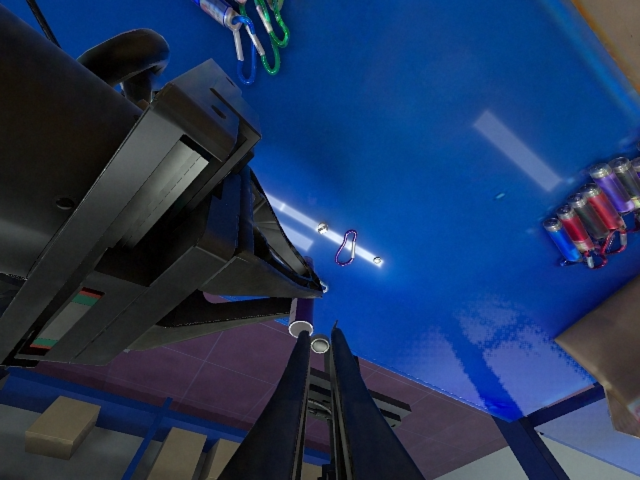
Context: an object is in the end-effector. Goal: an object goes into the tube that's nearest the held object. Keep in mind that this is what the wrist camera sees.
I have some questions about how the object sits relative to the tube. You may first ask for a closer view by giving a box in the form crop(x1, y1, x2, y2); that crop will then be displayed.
crop(260, 290, 370, 400)
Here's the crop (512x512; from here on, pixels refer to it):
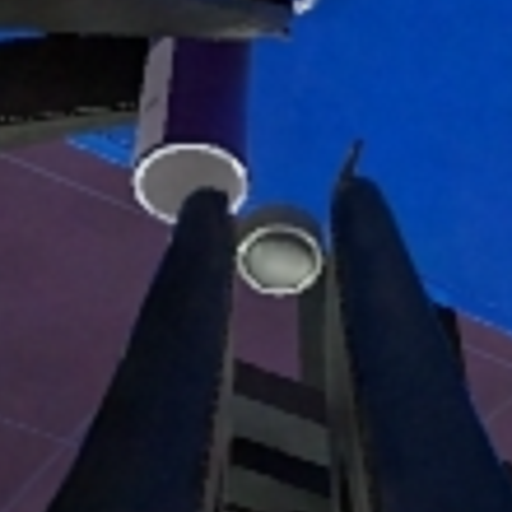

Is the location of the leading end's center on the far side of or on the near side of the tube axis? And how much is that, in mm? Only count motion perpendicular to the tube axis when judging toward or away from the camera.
2.8 mm to the near side

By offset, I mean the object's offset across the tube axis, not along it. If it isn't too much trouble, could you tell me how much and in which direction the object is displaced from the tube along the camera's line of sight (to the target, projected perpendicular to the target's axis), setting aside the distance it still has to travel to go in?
2.8 mm toward the camera

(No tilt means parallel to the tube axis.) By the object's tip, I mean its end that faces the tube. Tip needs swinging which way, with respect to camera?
Toward the camera.

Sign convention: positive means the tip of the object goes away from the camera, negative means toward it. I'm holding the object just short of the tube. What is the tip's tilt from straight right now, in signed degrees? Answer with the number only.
9

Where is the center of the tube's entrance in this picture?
[191, 184]

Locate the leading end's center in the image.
[279, 236]

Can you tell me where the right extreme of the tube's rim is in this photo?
[241, 186]

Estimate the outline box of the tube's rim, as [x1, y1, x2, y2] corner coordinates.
[141, 148, 241, 219]

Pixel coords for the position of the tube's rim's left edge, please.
[140, 182]

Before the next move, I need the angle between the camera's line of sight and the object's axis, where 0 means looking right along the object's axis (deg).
43

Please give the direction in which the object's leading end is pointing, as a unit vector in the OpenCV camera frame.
[0.01, -0.31, 0.95]

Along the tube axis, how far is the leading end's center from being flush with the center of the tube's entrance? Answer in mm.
8.3 mm

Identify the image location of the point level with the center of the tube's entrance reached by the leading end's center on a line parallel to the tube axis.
[279, 168]

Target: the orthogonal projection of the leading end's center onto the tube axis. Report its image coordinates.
[184, 253]

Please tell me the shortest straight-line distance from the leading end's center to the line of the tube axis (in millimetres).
9.7
